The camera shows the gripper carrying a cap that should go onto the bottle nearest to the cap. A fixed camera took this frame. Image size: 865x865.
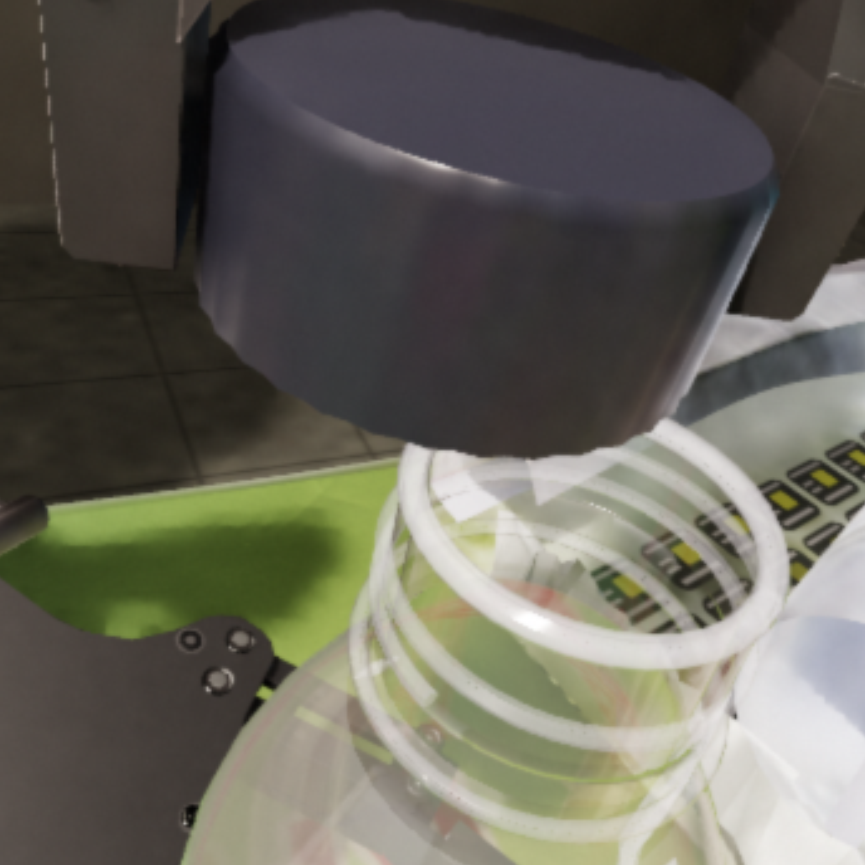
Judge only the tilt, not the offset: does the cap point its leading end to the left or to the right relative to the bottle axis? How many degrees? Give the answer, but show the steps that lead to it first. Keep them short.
Leading end at (450, 291)
10 mm back along its center line: (479, 178)
If it were straight, that would be at (476, 175)
The difference has a component of 4.0 px to the right
At about 13.27 px/mm, that's 4.0 / 13.27 = 0.3 mm
Its tail end leans asin(0.3 / 10) = 2° that way, so its leading end points to the left
Final answer: left, 2°

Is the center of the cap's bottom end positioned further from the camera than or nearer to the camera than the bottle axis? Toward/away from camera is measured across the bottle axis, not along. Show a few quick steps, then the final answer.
Leading end at (450, 291), bottle at (597, 492)
Gap along the axis ≈ 13.0 mm
Pushed straight on, it lands at (422, 419)
Its miss has a component of 19.0 px further from the camera
Scale that way ≈ 6.8 px/mm
Offset = 19.0 / 6.8 = 2.8 mm
Final answer: further

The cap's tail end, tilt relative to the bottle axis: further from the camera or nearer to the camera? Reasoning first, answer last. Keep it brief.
Leading end at (450, 291)
10 mm back along its center line: (479, 178)
If it were straight, that would be at (476, 175)
The difference has a component of 2.0 px nearer to the camera
At about 4.78 px/mm, that's 2.0 / 4.78 = 0.4 mm
Its tail end leans asin(0.4 / 10) = 2° that way, so its leading end points further from the camera
Final answer: nearer

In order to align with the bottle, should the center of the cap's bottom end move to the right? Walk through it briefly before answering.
Leading end at (450, 291), bottle at (597, 492)
Gap along the axis ≈ 13.0 mm
Pushed straight on, it lands at (422, 419)
Its miss has a component of 188.5 px to the left
Scale that way ≈ 11.62 px/mm
Offset = 188.5 / 11.62 = 16.2 mm
Final answer: yes
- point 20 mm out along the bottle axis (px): (675, 283)
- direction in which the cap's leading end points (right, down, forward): [-0.21, 0.80, 0.57]
